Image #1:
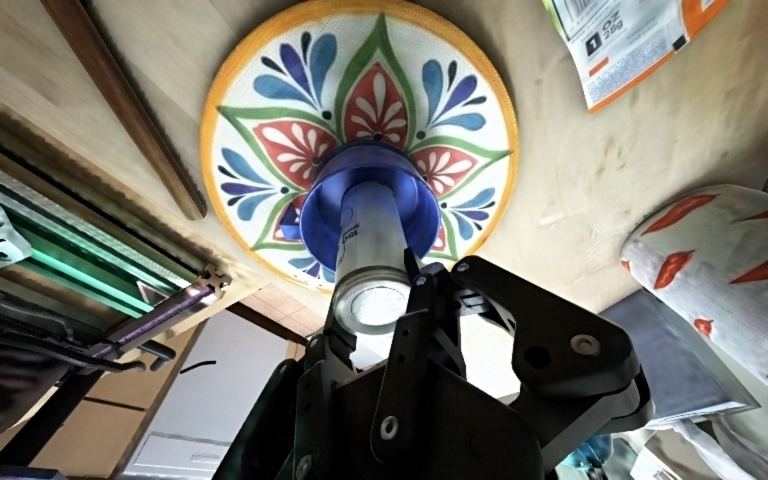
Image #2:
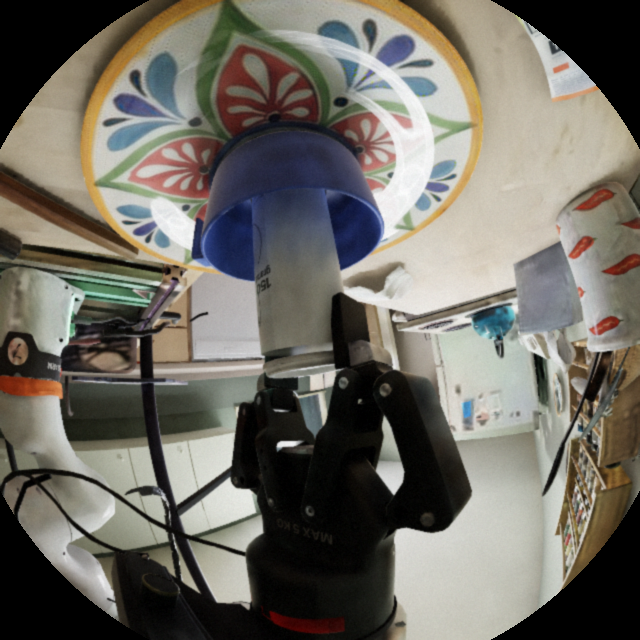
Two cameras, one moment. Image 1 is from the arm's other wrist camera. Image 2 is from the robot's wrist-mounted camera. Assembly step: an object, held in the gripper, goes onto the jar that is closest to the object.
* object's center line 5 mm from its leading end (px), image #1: (379, 310)
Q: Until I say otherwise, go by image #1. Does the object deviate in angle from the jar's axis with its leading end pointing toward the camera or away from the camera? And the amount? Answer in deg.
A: away, 5°
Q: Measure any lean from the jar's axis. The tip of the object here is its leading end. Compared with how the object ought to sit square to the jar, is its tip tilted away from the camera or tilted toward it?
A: Away from the camera
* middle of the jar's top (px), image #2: (307, 350)
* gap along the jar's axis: 5.6 mm
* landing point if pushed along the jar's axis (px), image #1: (377, 295)
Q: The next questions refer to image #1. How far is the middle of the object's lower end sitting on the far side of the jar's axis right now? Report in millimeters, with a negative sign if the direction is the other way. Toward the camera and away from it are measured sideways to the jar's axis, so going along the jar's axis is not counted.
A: -0.4
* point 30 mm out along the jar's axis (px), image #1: (380, 346)
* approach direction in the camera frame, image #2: [-0.13, -0.97, 0.21]
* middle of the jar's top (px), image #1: (376, 296)
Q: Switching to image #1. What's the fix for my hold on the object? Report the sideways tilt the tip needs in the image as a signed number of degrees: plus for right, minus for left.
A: 2°
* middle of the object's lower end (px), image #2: (309, 360)
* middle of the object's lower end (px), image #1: (378, 303)
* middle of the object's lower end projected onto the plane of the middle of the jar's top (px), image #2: (308, 350)
